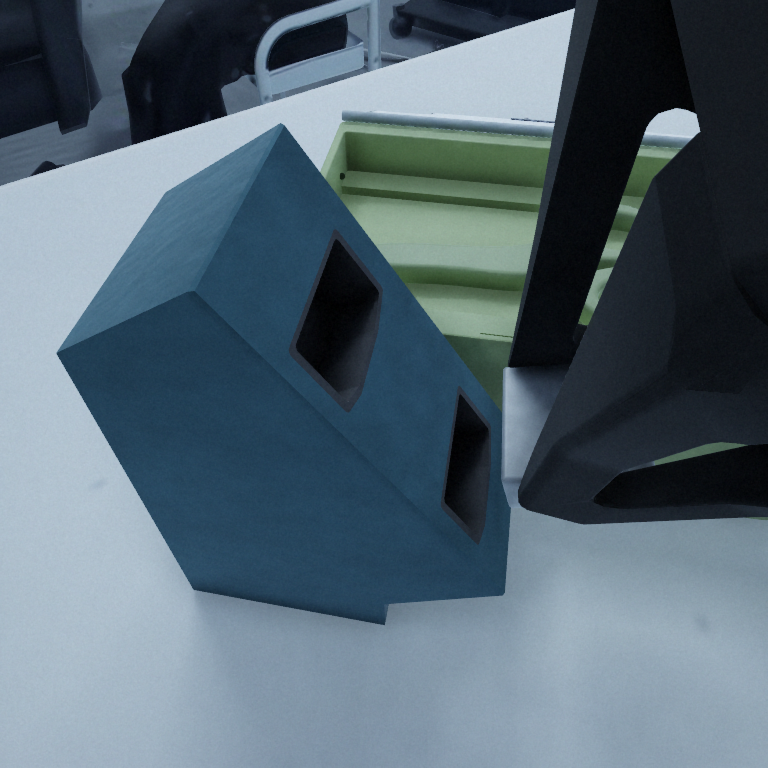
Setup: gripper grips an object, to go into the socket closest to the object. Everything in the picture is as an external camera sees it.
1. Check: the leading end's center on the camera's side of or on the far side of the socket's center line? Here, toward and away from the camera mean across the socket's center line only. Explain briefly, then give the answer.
Leading end at (505,437), socket at (470,464)
Gap along the axis ≈ 8.0 mm
Pushed straight in, it lands at (469,444)
Its miss has a component of 3.3 px away from the camera
Scale that way ≈ 2.22 px/mm
Offset = 3.3 / 2.22 = 1.5 mm
Answer: Far side

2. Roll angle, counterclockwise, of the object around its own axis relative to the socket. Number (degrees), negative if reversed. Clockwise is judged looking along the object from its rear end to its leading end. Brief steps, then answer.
Across its leading end, its midline runs from (505,496) to (506,383)
Matched to the socket, that would run from (503,491) to (507,388)
So it's rolled about 9° counterclockwise
Answer: +9

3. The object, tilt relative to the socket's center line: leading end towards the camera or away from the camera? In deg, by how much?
16° towards

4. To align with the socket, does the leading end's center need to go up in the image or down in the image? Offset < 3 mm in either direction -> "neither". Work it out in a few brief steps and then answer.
Leading end at (505,437), socket at (470,464)
Gap along the axis ≈ 8.0 mm
Pushed straight in, it lands at (469,444)
Its miss has a component of 19.1 px up in the image
Scale that way ≈ 5.1 px/mm
Offset = 19.1 / 5.1 = 3.7 mm
Answer: Down

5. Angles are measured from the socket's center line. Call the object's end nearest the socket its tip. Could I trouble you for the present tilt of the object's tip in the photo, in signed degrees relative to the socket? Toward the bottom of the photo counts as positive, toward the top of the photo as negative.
-10°

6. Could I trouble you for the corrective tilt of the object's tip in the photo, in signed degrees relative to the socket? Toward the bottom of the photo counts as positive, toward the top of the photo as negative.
+10°

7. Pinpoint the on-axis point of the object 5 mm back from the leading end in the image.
(532,436)

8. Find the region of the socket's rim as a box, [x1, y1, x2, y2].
[443, 392, 491, 540]

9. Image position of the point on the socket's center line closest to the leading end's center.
(507,457)
